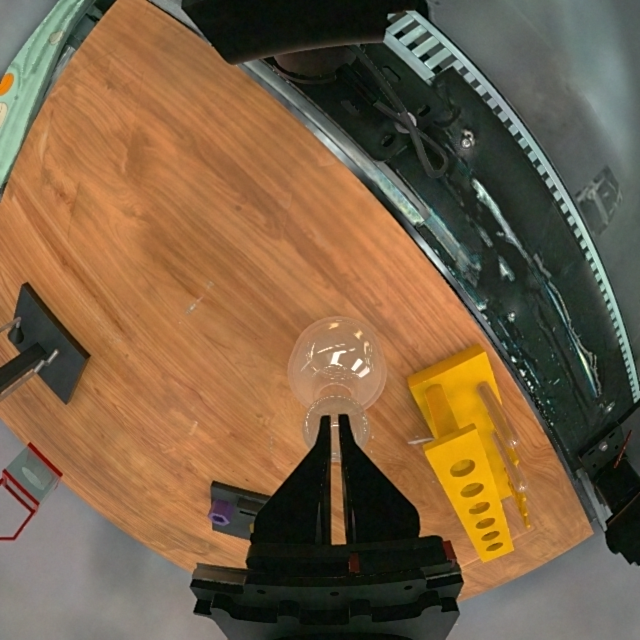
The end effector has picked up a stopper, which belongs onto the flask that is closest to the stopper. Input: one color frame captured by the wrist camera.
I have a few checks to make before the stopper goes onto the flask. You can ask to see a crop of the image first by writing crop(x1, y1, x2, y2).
crop(270, 330, 440, 500)
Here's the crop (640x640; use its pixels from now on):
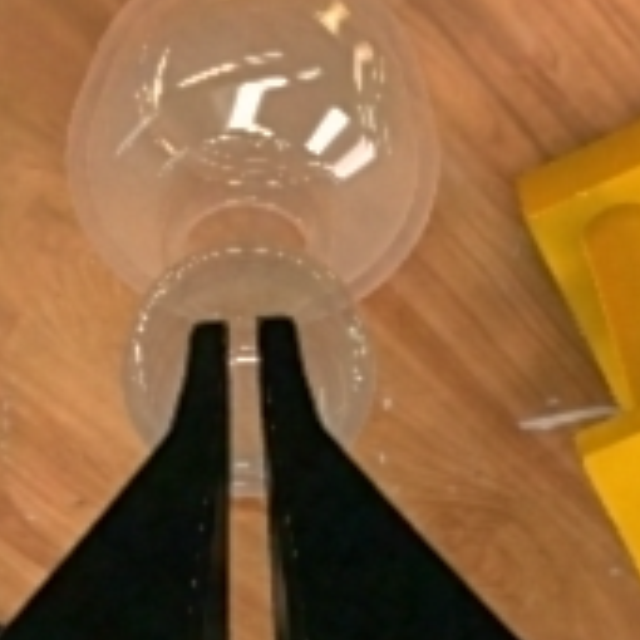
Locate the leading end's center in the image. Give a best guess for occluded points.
[248, 356]
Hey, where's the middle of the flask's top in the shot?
[245, 262]
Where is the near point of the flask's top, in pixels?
[250, 193]
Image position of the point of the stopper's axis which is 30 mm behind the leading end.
[249, 416]
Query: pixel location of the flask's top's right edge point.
[328, 267]
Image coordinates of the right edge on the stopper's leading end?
[370, 362]
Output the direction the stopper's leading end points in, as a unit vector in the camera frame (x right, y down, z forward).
[0.05, 0.04, 1.00]
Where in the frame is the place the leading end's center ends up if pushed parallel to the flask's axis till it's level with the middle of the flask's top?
[254, 260]
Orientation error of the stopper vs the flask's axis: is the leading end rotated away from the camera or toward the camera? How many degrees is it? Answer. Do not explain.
away, 24°
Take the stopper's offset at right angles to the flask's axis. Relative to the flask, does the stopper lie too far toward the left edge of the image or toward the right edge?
It lies too far toward the right edge.
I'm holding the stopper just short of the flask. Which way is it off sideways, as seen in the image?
Right.
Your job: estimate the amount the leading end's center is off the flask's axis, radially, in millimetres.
1.6 mm
